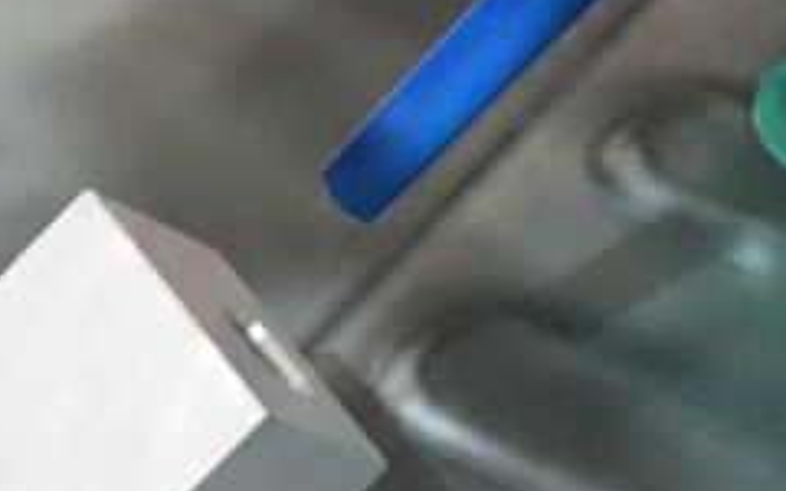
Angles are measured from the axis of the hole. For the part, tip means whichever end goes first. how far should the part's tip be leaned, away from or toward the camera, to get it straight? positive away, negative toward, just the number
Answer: -6°

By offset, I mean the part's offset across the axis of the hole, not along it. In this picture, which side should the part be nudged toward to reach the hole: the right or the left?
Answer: It should be nudged toward the right.

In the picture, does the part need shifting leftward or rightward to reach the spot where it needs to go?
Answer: It needs shifting rightward.

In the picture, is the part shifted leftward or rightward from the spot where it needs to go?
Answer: It's shifted leftward.
